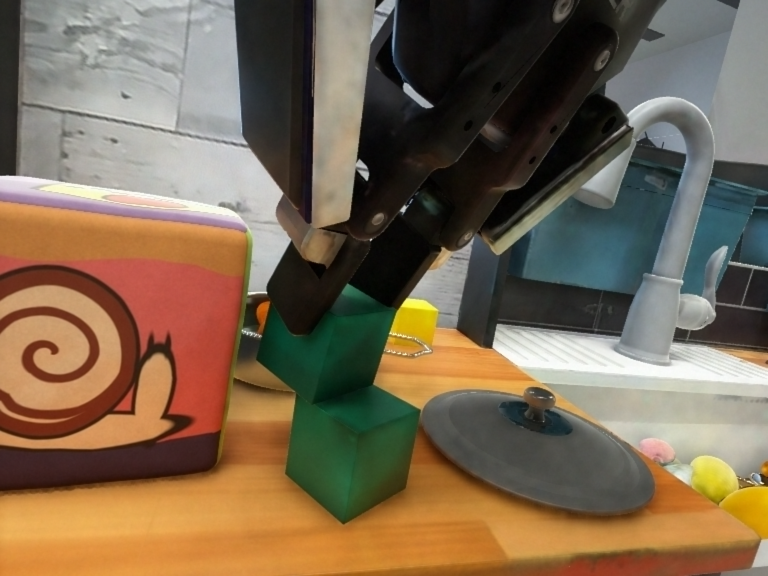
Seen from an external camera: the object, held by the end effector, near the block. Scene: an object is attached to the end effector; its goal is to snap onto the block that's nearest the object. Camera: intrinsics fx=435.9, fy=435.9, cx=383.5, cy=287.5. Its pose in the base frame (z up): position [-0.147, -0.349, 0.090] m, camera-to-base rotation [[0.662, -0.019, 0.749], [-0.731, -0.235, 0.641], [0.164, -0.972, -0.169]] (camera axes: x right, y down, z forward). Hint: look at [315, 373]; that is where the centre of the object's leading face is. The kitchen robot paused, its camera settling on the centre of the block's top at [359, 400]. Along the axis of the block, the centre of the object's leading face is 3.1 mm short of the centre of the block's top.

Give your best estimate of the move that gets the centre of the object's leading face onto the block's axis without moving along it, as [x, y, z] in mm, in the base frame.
[3.8, -18.5, 0.0]
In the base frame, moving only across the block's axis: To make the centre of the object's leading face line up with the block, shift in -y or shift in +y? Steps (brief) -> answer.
Move right ≈ 15.8 mm, along [0.70, -0.71, 0.00]
Move away from the camera ≈ -10.3 mm, along [0.71, 0.70, 0.00]
y: 15.8 × -0.71 + -10.3 × 0.7 = -18.4 mm
Final answer: -y
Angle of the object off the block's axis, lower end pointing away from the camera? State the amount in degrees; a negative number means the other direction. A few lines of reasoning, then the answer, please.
Lower end at [315, 373]
20 mm back along its center line: [330, 320]
If it were straight, that would be at [323, 317]
The difference has a component of 1.5 px towards the camera
At about 0.79 px/mm, that's 1.5 / 0.79 = 1.9 mm
Its tail end leans asin(1.9 / 20) = 5° that way, so its lower end points away from the camera
Final answer: 5
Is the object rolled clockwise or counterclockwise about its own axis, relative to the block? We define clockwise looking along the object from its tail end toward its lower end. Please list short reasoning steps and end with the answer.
Across its lower end, its midline runs from [289, 353] to [344, 395]
Matched to the block, that would run from [291, 353] to [342, 395]
So it's rolled about 4° counterclockwise
Final answer: counterclockwise
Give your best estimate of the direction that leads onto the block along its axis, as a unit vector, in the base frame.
[0.00, 0.00, -1.00]
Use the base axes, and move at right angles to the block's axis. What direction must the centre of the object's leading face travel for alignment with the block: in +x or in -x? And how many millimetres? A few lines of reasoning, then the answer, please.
Move right ≈ 15.8 mm, along [0.70, -0.71, 0.00]
Move away from the camera ≈ -10.3 mm, along [0.71, 0.70, 0.00]
x: 15.8 × 0.7 + -10.3 × 0.71 = 3.7 mm
Final answer: 3.7 mm +x
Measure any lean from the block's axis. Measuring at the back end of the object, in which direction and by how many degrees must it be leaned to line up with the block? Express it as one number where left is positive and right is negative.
+7°
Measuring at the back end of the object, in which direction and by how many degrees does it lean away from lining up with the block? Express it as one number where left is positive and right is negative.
-7°
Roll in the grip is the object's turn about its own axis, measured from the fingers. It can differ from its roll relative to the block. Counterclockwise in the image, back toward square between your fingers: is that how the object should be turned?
No
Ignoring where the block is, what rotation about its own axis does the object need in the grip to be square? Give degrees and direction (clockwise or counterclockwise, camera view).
5° clockwise
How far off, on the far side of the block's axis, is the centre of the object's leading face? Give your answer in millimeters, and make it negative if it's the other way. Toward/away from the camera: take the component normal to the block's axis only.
10.3
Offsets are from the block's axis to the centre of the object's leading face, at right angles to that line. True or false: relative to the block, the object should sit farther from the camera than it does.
False
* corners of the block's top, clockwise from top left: [295, 392], [359, 376], [422, 409], [358, 433]
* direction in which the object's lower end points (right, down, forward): [-0.29, 0.92, 0.25]
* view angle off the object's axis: 62°
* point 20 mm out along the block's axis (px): [369, 342]
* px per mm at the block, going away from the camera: 1.3
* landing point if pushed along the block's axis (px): [314, 381]
